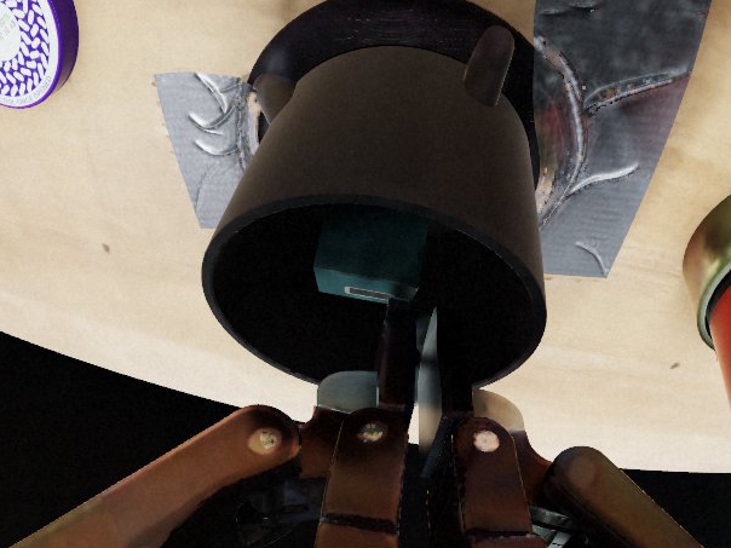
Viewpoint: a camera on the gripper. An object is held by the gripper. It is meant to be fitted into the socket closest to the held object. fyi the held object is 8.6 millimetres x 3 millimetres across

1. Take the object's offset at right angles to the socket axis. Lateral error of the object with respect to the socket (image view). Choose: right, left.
Right

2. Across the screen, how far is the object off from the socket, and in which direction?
14 mm to the right

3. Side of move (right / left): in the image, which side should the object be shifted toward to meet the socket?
Left
